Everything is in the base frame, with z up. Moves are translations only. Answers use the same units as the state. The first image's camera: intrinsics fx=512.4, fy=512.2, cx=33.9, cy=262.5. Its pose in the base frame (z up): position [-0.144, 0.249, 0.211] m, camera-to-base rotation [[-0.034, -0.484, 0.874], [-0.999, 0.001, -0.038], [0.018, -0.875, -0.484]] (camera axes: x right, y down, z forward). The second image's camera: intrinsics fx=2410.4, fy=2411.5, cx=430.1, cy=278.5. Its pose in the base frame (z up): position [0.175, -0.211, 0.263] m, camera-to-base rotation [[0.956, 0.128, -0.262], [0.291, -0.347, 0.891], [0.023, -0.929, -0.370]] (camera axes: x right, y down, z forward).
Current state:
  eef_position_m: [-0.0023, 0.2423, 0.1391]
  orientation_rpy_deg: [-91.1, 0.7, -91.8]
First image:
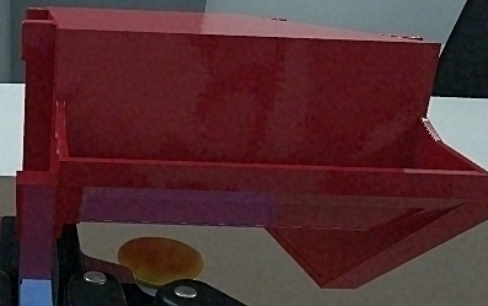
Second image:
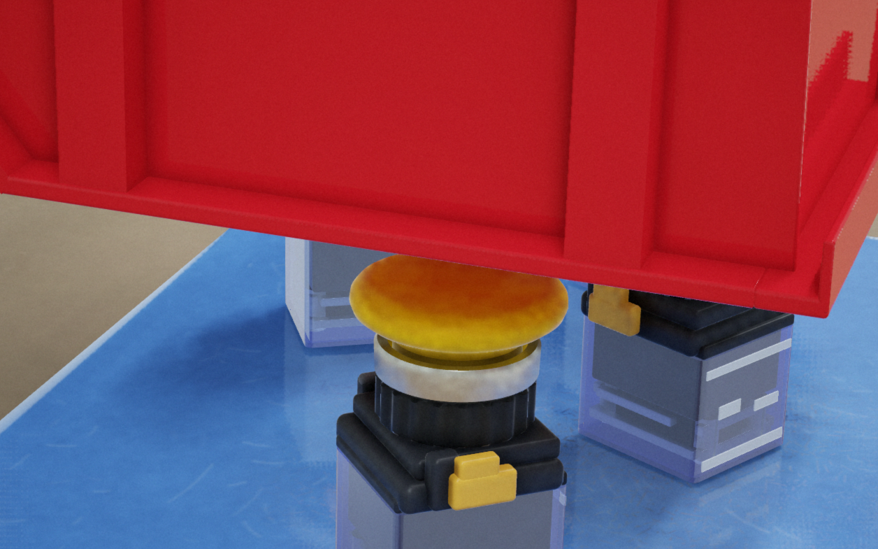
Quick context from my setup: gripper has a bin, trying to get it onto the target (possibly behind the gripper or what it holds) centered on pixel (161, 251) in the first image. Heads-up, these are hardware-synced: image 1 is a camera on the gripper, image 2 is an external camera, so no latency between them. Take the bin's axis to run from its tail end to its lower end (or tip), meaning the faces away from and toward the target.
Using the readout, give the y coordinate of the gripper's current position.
0.2423 m
